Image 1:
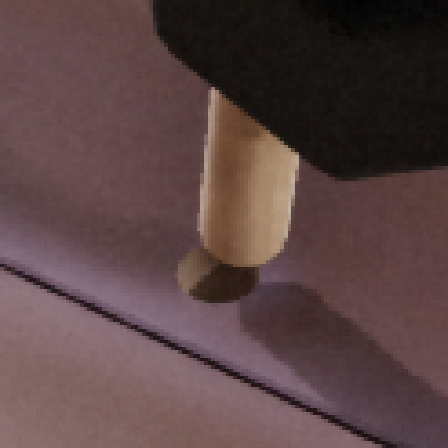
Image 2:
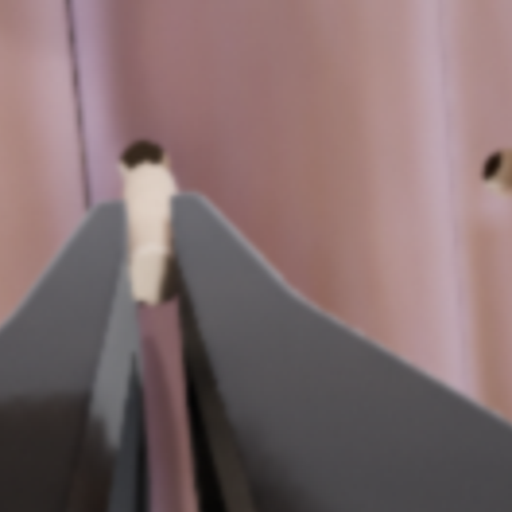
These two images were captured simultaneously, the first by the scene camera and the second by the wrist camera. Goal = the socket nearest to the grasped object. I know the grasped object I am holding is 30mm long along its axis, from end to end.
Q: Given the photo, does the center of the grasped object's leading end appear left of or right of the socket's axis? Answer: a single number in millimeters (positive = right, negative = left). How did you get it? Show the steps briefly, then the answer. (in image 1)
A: Leading end at (242, 238), socket at (218, 272)
Gap along the axis ≈ 4.2 mm
Pushed straight in, it lands at (243, 280)
Its miss has a component of 25.0 px right
Scale that way ≈ 15.29 px/mm
Offset = 25.0 / 15.29 = 1.6 mm
Answer: 1.6
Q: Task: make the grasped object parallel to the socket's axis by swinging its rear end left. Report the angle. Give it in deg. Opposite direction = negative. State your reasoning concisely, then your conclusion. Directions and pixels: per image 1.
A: Leading end at (242, 238)
10 mm back along its center line: (253, 138)
If it were straight, that would be at (239, 129)
The difference has a component of 13.9 px right
At about 16.46 px/mm, that's 13.9 / 16.46 = 0.8 mm
Its rear end leans asin(0.8 / 10) = 5° that way, so its leading end points left
Answer: 5
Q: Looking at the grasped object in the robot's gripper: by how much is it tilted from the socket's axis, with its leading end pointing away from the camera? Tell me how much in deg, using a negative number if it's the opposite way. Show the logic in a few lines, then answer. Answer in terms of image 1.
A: If it were straight, the grasped object would be seen about 42° from end-on
It's seen about 38° from end-on
Its rear end leans 42 - 38 = 4° toward the camera, so its leading end points away from the camera
Answer: 4
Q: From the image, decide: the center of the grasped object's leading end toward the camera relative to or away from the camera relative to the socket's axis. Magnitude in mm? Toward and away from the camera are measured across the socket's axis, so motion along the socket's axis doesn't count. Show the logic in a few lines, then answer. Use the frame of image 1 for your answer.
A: Leading end at (242, 238), socket at (218, 272)
Gap along the axis ≈ 4.2 mm
Pushed straight in, it lands at (243, 280)
Its miss has a component of 8.2 px toward the camera
Scale that way ≈ 11.42 px/mm
Offset = 8.2 / 11.42 = 0.7 mm
Answer: toward, 0.7 mm
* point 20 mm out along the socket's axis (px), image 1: (209, 53)
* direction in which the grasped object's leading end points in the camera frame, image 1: [0.00, 0.61, 0.80]
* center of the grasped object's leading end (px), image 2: (149, 186)
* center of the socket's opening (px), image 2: (144, 165)
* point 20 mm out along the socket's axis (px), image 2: (148, 193)
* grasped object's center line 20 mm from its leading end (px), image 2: (151, 242)
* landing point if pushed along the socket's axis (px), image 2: (148, 181)
